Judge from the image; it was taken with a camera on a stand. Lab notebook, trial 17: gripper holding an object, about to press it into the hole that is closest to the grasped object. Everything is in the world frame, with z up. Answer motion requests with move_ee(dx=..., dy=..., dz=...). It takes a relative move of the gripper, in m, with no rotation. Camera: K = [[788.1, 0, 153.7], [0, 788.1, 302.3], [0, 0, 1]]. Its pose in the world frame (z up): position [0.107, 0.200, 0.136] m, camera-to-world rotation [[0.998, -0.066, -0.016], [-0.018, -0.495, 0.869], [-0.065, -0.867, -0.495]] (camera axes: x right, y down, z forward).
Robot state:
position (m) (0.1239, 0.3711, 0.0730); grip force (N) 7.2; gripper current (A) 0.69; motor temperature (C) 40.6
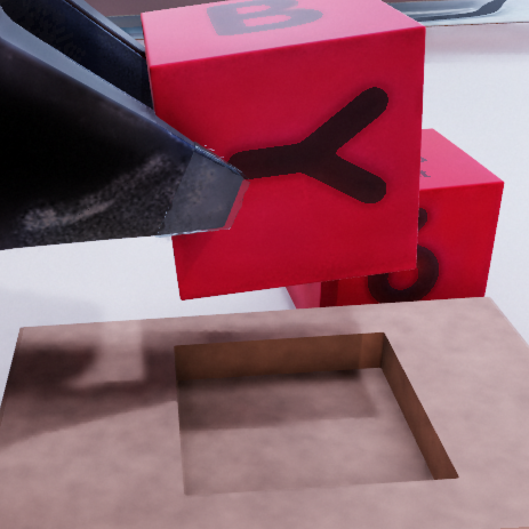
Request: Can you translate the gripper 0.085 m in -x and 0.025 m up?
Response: move_ee(dx=-0.0850, dy=0.0000, dz=0.0250)
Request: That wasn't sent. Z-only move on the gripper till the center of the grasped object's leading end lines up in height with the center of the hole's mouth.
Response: move_ee(dx=0.0000, dy=0.0000, dz=-0.0317)
